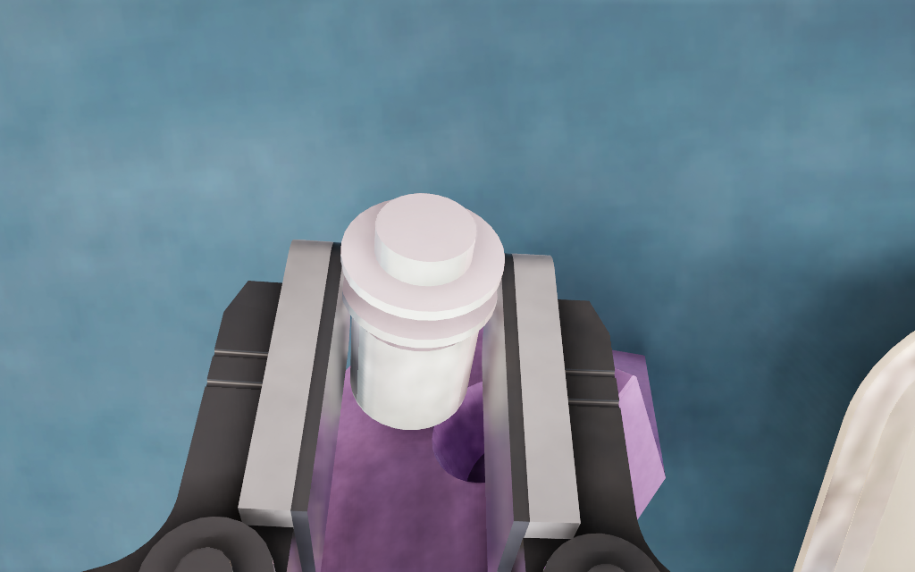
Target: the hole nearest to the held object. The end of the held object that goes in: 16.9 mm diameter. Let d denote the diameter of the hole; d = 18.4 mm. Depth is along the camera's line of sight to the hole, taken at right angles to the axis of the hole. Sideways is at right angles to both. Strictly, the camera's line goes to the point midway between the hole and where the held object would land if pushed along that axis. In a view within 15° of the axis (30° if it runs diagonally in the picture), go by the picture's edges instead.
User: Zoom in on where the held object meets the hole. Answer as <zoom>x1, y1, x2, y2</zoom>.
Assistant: <zoom>170, 92, 650, 572</zoom>
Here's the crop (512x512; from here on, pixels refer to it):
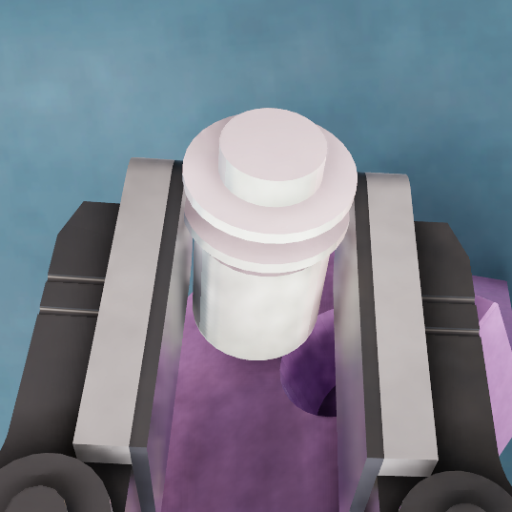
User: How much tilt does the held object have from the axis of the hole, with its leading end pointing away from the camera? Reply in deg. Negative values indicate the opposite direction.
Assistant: 13
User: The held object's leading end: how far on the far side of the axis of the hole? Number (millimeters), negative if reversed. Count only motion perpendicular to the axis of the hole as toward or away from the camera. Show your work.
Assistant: Leading end at (254, 314), hole at (342, 358)
Gap along the axis ≈ 10.0 mm
Pushed straight in, it lands at (279, 355)
Its miss has a component of 33.6 px further from the camera
Scale that way ≈ 5.46 px/mm
Offset = 33.6 / 5.46 = 6.2 mm
=> 6.2
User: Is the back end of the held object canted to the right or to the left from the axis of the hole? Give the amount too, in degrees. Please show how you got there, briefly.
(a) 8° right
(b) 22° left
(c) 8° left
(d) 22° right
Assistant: Leading end at (254, 314)
30 mm back along its center line: (272, 153)
If it were straight, that would be at (160, 156)
The difference has a component of 99.1 px to the right
At about 8.86 px/mm, that's 99.1 / 8.86 = 11.2 mm
Its back end leans asin(11.2 / 30) = 22° that way, so its leading end points to the left
=> d
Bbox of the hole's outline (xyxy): [279, 305, 406, 416]
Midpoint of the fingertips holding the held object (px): (264, 256)
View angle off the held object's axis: 37°
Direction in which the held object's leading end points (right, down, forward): [-0.11, 0.69, 0.72]
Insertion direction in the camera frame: [0.32, 0.68, 0.66]
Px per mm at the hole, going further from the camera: 5.6
